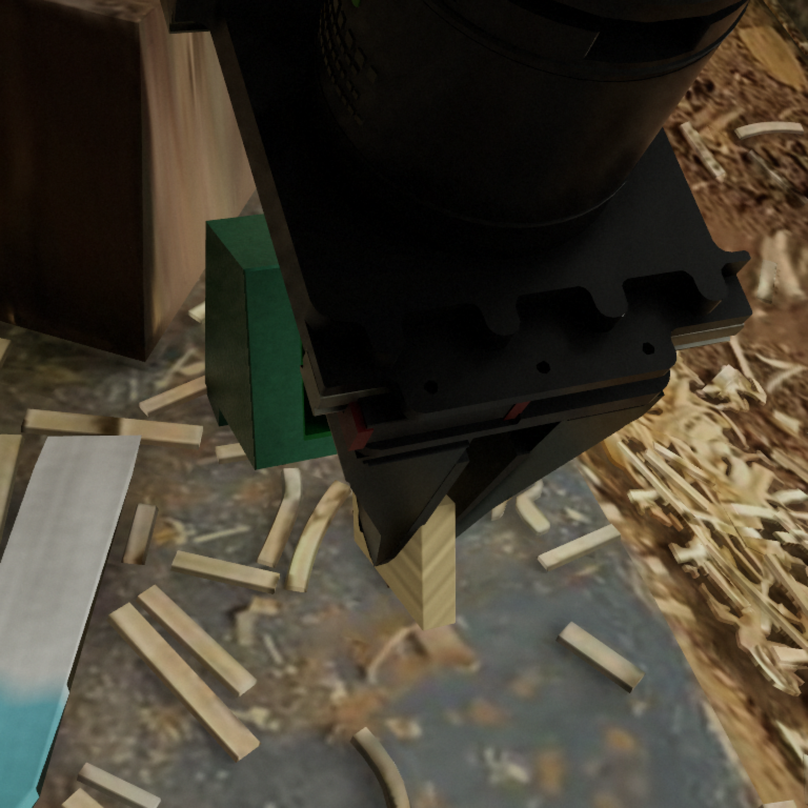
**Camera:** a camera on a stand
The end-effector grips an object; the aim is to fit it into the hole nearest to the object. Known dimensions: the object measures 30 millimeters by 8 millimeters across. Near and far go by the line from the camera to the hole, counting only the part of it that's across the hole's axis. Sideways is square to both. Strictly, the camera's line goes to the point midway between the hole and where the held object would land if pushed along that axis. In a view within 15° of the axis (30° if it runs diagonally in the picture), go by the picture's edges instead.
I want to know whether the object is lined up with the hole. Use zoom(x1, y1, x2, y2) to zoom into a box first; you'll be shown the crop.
zoom(70, 240, 540, 710)
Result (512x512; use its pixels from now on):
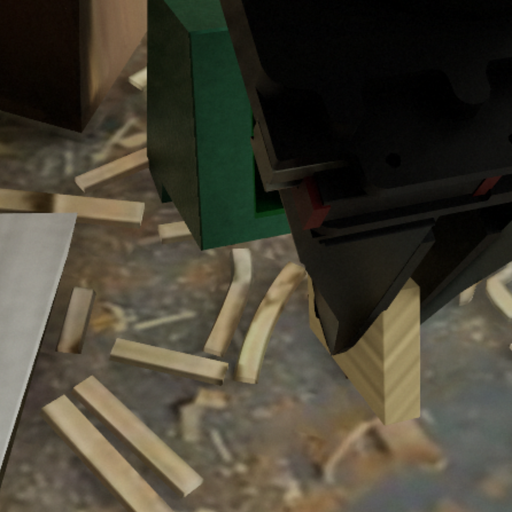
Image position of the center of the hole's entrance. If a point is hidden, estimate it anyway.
(271, 152)
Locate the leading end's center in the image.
(323, 265)
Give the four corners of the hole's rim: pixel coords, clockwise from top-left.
(251, 94), (288, 89), (290, 206), (255, 213)
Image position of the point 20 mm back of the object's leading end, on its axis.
(356, 304)
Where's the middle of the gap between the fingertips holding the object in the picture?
(346, 290)
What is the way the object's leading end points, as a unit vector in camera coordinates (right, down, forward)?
[-0.38, -0.36, 0.86]
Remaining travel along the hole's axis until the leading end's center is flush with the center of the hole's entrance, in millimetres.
22.9 mm
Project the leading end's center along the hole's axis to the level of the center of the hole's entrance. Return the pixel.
(290, 219)
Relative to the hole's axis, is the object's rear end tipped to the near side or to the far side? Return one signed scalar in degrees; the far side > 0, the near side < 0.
-4
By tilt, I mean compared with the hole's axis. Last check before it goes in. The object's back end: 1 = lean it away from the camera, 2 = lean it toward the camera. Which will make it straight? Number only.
1
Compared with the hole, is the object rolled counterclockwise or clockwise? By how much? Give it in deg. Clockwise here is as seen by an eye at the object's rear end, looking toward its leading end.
0°
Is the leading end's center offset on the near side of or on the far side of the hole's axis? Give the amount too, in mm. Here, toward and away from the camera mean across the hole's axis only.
18.2 mm to the far side
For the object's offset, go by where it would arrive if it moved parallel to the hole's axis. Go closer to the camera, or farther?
Closer.
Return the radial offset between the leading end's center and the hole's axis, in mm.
19.1
